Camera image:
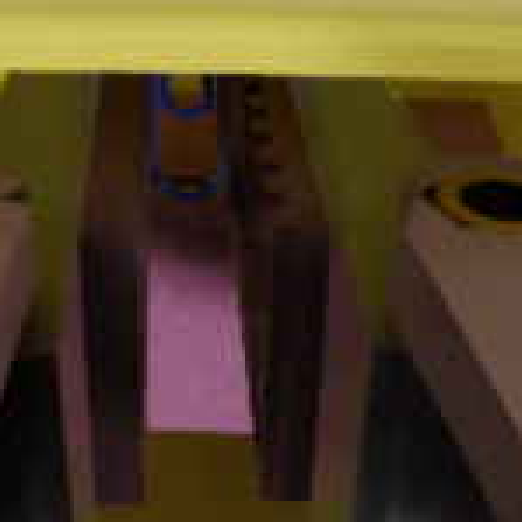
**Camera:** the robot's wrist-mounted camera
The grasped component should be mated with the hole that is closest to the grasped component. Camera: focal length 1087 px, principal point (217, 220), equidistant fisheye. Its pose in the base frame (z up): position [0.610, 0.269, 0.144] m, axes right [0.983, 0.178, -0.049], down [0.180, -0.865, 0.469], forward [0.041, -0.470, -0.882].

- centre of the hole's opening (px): (189, 181)
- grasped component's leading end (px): (186, 200)
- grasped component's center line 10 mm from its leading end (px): (186, 114)
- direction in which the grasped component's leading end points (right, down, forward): [-0.01, 0.88, 0.47]
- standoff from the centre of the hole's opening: 1.3 mm

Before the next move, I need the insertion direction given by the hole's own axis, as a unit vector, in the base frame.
[0.18, -0.98, 0.00]

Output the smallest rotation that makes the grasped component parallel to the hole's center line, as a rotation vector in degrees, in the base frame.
[0, 0, 0]

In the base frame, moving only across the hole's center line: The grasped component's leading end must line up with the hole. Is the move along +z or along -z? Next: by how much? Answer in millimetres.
7.3 mm -z

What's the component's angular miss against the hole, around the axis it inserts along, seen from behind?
16 degrees clockwise

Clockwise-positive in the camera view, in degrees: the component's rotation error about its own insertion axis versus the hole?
16°

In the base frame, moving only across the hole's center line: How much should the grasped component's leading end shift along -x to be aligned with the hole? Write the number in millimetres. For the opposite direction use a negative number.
0.2

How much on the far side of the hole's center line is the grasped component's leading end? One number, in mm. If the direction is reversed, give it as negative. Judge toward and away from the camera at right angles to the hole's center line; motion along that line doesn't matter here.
-7.3

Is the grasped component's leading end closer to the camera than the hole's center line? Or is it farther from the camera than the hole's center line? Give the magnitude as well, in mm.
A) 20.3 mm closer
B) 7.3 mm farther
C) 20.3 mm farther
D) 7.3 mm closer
D

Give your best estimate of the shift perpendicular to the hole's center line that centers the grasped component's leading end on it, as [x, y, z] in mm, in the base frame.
[-0.2, 0.0, -7.3]

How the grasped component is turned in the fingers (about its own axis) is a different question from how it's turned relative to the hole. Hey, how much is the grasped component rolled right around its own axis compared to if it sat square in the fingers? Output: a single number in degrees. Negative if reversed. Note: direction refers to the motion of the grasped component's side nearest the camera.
-22

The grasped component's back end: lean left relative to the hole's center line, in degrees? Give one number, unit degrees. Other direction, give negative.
0

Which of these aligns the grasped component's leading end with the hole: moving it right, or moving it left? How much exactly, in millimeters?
0.4 mm right
